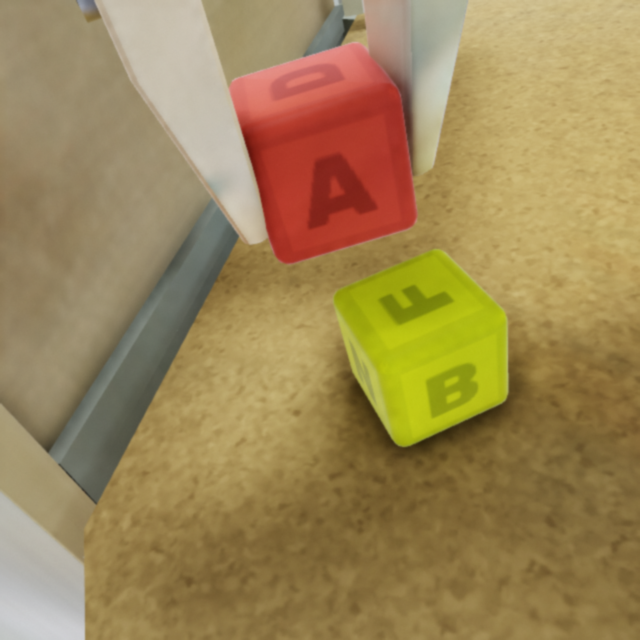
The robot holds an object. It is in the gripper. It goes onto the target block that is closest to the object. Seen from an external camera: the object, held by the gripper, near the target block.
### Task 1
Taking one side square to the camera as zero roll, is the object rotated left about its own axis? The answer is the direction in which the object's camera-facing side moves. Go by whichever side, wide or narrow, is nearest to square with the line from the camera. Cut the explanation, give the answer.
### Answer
no
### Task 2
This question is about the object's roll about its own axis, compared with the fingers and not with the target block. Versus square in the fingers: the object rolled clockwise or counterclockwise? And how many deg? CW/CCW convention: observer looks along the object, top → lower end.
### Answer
clockwise, 11.3°
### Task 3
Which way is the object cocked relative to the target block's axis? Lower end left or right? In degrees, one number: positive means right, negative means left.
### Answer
+0.4
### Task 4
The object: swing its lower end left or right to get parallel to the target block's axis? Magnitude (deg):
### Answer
left, 0.4°
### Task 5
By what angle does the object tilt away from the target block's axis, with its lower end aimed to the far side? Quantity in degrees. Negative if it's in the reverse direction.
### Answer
0.0
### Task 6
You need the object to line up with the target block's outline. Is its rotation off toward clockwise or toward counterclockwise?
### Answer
It's off toward clockwise.
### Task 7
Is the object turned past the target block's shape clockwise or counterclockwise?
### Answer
clockwise
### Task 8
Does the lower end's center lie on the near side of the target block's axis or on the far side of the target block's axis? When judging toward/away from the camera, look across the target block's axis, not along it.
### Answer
far side
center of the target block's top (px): (412, 298)
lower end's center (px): (337, 215)
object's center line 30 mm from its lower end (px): (308, 100)
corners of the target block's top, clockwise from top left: (331, 288), (438, 243), (506, 310), (381, 365)
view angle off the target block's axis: 48.6°
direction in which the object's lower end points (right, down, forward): [0.23, 0.72, 0.66]
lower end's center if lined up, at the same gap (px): (403, 238)
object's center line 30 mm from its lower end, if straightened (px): (309, 99)
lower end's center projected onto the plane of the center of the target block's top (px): (351, 272)
